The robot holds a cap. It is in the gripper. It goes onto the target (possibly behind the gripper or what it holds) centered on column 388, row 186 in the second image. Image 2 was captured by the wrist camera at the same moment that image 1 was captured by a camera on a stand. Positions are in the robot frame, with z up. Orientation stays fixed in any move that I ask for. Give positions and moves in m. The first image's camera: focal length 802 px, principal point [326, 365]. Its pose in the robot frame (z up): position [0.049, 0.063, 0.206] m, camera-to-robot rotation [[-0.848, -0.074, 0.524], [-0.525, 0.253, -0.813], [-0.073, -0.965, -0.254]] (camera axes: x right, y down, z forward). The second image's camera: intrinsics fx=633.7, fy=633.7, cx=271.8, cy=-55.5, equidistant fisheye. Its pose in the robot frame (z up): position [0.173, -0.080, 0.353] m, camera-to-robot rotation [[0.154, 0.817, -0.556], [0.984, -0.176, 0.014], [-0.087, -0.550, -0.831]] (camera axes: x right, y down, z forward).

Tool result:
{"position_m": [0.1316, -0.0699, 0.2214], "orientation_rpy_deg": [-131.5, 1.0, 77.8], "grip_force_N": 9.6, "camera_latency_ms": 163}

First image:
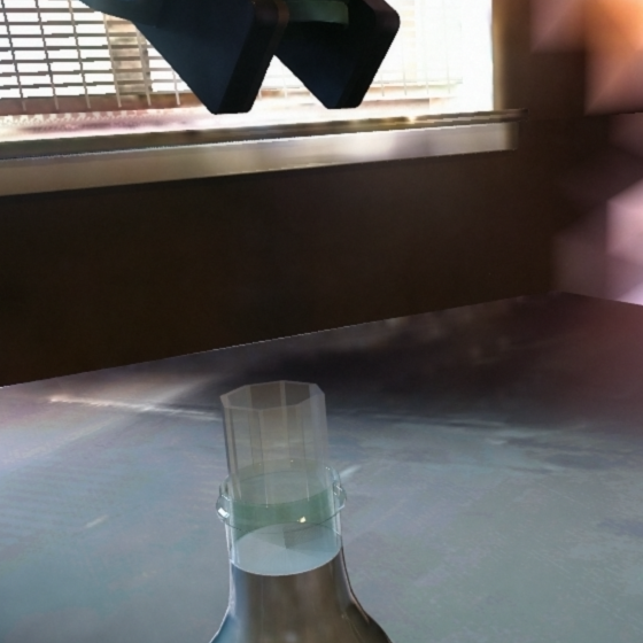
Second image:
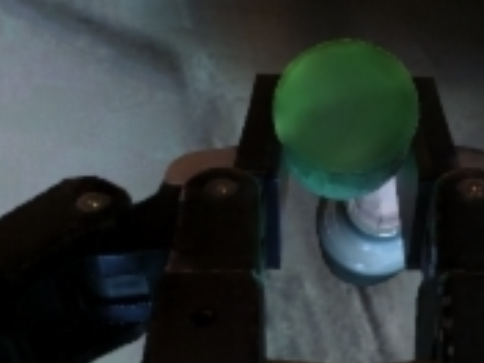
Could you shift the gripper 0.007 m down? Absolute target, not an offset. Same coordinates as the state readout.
[0.1316, -0.0699, 0.2144]
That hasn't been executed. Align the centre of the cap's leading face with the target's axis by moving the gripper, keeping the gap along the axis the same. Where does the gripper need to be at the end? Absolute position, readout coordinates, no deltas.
[0.1308, -0.0548, 0.2214]
